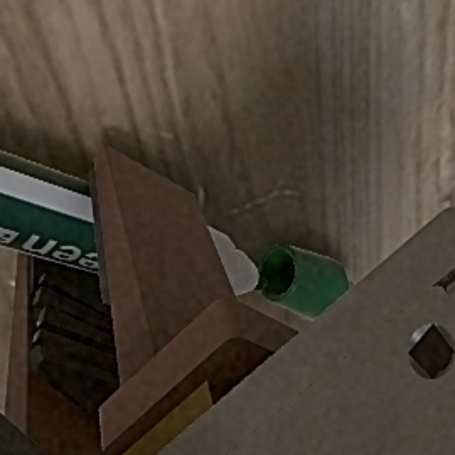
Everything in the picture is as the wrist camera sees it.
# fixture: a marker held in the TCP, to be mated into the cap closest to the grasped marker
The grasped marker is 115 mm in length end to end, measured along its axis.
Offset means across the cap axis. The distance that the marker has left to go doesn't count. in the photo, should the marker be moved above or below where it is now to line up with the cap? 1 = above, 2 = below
1
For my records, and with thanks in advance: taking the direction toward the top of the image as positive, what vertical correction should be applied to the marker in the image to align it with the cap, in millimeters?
+3.7 mm
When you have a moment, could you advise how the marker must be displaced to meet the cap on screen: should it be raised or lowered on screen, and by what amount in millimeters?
Raised, 3.7 mm
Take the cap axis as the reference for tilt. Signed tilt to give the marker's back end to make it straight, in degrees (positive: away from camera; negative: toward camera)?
+6°
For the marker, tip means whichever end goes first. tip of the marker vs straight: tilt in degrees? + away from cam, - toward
+6°
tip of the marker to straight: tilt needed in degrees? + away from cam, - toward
-6°
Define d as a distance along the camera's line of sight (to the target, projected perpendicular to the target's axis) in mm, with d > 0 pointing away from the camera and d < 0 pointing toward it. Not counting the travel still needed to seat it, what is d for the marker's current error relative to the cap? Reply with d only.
-1.5
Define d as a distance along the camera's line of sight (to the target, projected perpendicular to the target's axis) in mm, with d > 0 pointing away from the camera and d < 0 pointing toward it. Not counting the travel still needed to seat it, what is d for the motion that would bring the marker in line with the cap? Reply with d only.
1.5
